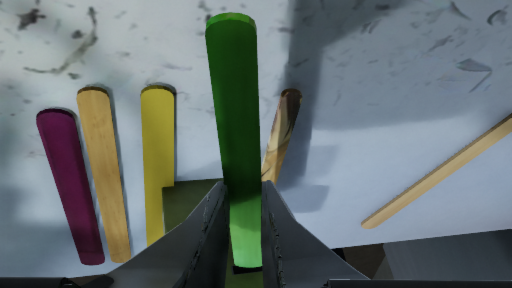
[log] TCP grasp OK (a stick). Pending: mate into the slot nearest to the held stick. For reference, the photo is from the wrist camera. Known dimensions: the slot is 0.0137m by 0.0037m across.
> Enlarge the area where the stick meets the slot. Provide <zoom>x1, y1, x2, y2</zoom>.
<zoom>200, 188, 300, 288</zoom>
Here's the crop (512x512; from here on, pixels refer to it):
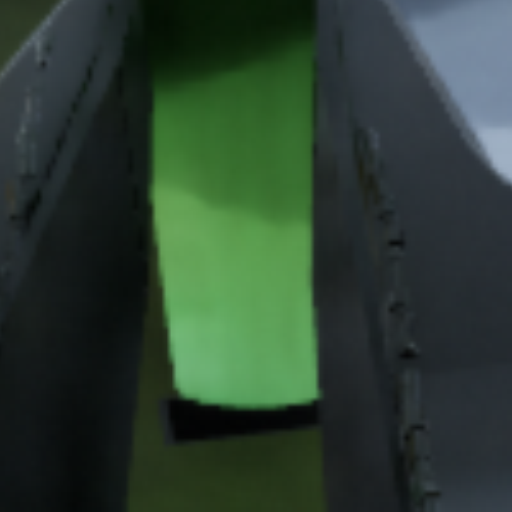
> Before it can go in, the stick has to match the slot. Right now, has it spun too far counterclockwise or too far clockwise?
clockwise
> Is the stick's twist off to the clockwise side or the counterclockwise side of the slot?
clockwise
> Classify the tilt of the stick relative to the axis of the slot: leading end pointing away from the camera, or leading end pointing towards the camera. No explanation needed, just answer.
away
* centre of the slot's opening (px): [253, 411]
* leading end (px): [254, 396]
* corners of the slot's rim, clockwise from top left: [166, 399], [332, 381], [340, 423], [173, 443]
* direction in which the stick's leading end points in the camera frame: [0.01, 0.54, 0.84]
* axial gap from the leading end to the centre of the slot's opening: 3.8 mm
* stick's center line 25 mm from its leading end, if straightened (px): [299, 250]
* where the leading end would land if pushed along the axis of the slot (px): [248, 415]
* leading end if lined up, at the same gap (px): [259, 392]
